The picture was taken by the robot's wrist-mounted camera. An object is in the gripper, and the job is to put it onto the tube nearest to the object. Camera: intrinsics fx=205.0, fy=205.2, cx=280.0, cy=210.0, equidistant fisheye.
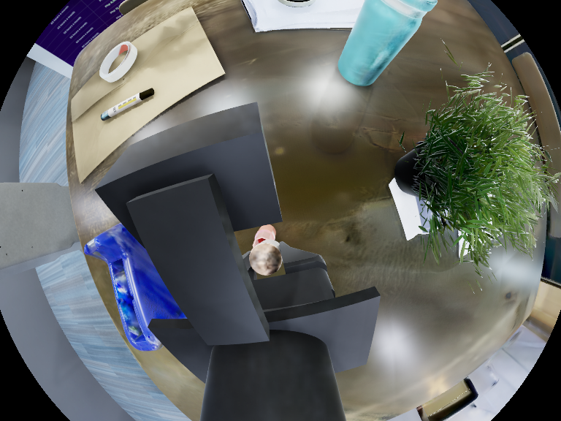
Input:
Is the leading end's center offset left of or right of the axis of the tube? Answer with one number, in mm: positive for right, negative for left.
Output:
+9.6
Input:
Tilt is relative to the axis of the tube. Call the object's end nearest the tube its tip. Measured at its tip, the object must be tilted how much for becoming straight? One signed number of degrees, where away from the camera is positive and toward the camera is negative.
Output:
-8°
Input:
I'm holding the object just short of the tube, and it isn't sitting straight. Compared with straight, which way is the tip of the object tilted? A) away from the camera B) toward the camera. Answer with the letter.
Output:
A
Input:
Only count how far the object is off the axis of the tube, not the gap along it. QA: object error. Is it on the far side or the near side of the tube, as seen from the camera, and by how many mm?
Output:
Near side, 3.5 mm
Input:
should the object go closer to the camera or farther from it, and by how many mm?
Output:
farther from the camera, 3.5 mm
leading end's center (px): (269, 253)
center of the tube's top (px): (262, 245)
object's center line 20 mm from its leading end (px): (267, 256)
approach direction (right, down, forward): [0.01, -0.08, 1.00]
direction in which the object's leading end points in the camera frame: [0.05, 0.07, 1.00]
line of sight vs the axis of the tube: 15°
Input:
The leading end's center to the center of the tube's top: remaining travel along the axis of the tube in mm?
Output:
Hard to tell from this far: roughly 13 to 36 mm. A closer look would settle it.
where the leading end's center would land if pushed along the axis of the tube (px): (271, 245)
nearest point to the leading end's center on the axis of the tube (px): (259, 253)
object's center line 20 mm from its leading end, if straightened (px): (268, 259)
